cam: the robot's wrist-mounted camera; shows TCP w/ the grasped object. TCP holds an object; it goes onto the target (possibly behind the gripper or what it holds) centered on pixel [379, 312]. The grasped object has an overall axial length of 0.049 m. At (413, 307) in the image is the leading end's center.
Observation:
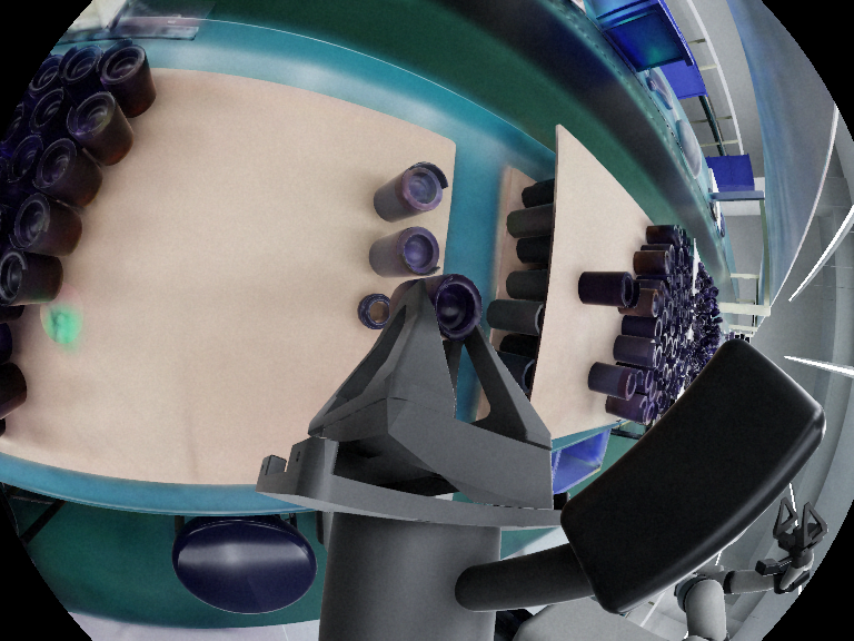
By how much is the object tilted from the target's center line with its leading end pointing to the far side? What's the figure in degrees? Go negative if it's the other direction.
5

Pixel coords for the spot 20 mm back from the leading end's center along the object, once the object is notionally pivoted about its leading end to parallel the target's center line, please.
(433, 309)

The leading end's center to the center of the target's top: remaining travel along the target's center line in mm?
41.1 mm

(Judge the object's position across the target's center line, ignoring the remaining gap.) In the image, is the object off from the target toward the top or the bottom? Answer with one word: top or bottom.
top

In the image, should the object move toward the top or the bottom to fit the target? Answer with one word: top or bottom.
bottom

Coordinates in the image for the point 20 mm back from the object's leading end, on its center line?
(431, 307)

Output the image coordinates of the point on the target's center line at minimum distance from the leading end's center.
(409, 317)

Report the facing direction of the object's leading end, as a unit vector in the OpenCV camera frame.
[-0.47, -0.04, 0.88]

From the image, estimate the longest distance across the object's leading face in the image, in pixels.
55

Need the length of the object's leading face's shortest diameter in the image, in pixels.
49

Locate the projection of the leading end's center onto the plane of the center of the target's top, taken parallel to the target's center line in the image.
(383, 303)

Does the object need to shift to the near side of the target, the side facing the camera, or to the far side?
near

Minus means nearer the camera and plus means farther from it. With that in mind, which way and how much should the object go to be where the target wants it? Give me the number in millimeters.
-1.8 mm

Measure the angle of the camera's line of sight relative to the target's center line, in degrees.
24

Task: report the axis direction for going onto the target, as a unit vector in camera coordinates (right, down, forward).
[-0.53, -0.09, 0.84]
